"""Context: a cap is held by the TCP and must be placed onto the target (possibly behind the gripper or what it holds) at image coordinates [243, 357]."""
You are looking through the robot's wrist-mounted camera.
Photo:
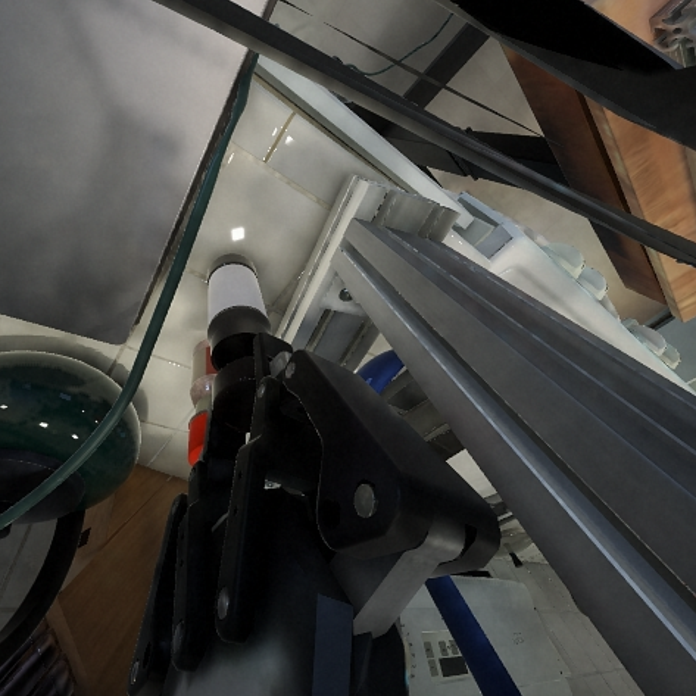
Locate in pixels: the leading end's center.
(253, 385)
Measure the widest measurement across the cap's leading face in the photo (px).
82 px
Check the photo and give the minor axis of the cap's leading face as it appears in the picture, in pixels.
55 px
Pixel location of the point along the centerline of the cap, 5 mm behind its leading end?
(254, 392)
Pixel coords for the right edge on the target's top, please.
(275, 352)
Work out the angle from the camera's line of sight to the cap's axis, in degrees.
50 deg
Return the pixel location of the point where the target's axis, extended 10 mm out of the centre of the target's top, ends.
(244, 369)
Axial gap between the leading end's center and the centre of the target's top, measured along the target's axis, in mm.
23.7 mm
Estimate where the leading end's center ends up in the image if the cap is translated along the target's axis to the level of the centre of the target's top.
(248, 354)
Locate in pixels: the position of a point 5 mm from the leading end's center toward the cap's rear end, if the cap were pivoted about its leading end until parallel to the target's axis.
(254, 392)
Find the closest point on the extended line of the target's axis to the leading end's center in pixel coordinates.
(247, 388)
